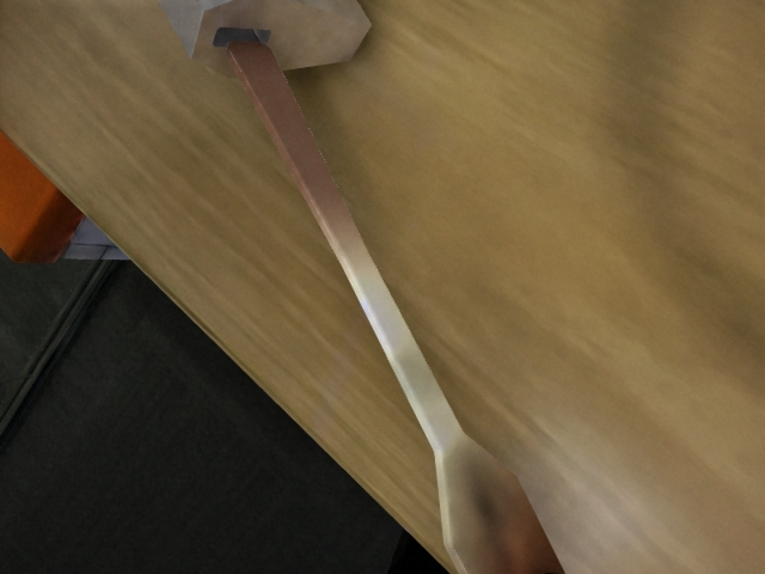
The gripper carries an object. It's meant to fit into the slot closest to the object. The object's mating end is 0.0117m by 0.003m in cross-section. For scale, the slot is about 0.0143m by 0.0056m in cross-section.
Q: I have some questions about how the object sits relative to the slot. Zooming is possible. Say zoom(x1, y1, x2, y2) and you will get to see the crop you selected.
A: zoom(190, 10, 370, 190)
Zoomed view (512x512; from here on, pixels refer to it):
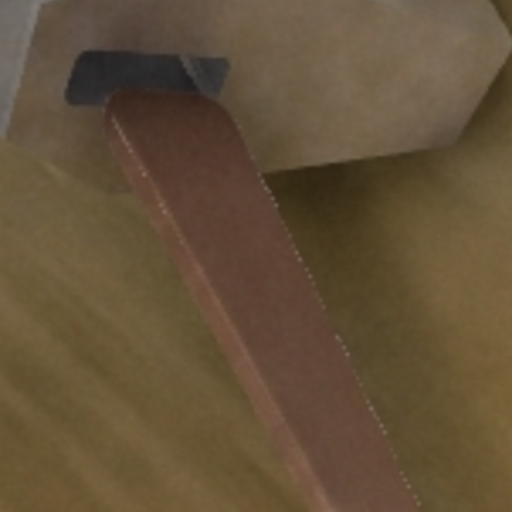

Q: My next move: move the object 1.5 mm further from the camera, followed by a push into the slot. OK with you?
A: No. That move goes the wrong way. Tilt the object's back end 2° to the right, pivoting on its leading end. Shift the object 1.5 mm nearer to the camera. Then push it straight in.

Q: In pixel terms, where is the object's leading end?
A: x=156, y=98

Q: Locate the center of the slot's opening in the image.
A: x=149, y=81

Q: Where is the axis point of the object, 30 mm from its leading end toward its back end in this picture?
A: x=310, y=398

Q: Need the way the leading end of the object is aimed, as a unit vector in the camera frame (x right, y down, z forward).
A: [-0.46, -0.88, 0.12]

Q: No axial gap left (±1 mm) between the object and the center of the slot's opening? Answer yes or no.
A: Yes

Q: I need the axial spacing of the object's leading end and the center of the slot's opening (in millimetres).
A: 0.5 mm

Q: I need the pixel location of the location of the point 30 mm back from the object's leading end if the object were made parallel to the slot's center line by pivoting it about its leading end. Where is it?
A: x=325, y=395

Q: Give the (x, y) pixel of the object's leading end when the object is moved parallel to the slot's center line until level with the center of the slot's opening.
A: x=153, y=94
